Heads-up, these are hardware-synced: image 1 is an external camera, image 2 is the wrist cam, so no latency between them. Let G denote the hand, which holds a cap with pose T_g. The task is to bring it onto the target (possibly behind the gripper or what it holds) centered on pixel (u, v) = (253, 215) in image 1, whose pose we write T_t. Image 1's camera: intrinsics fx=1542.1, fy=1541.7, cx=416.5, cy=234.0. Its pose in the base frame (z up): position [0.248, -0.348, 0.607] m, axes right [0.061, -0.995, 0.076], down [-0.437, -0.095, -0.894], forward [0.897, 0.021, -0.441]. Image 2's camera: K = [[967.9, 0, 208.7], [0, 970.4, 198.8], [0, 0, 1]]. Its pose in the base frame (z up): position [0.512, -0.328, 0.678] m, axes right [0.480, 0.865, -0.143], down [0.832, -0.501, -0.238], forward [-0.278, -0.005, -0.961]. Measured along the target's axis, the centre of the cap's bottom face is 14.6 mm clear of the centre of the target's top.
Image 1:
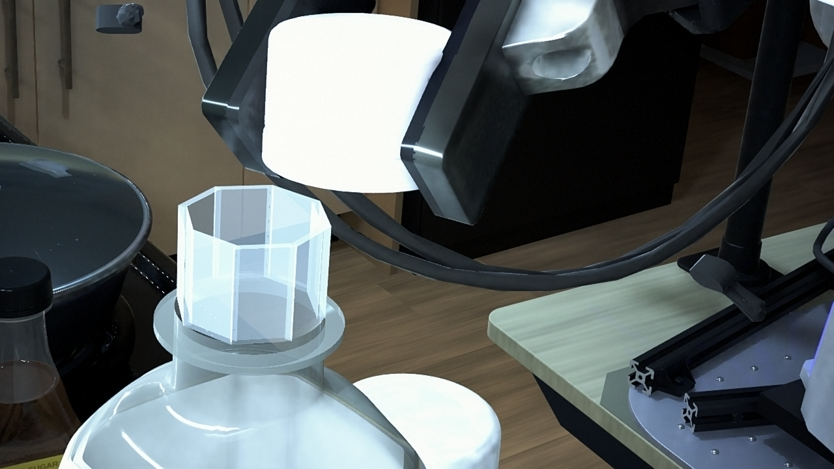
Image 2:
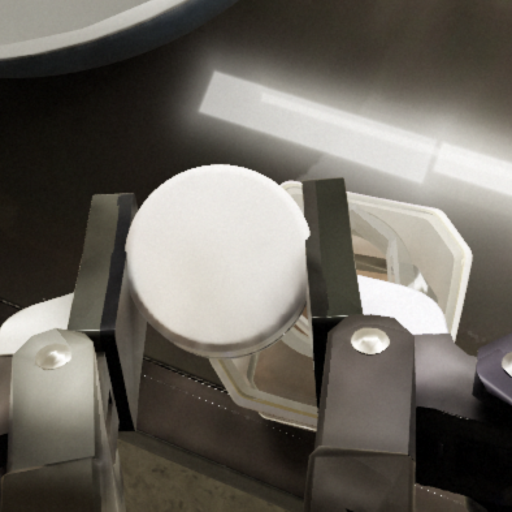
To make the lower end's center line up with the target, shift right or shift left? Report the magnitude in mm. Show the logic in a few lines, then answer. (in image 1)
Lower end at [360, 162], target at [253, 215]
Gap along the axis ≈ 14.6 mm
Pushed straight on, it lands at [355, 242]
Its miss has a component of 102.9 px right
Scale that way ≈ 5.98 px/mm
Offset = 102.9 / 5.98 = 17.2 mm
Answer: Left, 17.2 mm

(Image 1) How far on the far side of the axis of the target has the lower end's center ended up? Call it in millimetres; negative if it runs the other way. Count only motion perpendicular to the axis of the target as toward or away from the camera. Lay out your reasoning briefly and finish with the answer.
Lower end at [360, 162], target at [253, 215]
Gap along the axis ≈ 14.6 mm
Pushed straight on, it lands at [355, 242]
Its miss has a component of 22.9 px to the near side
Scale that way ≈ 2.64 px/mm
Offset = 22.9 / 2.64 = 8.7 mm
Answer: -8.7

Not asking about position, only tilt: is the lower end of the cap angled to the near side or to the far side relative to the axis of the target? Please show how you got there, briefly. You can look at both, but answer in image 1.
If it were straight, the cap would be seen about 66° from end-on
It's seen about 72° from end-on
Its back end leans 72 - 66 = 6° to the far side, so its lower end points to the near side
Answer: Near side
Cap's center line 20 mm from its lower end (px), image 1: [367, 40]
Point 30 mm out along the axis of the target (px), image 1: [259, 47]
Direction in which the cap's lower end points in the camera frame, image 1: [-0.07, 0.94, 0.35]
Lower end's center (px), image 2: [225, 270]
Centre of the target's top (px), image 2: [333, 266]
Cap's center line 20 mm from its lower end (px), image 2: [217, 259]
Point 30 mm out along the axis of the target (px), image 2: [330, 234]
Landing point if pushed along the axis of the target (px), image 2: [235, 283]
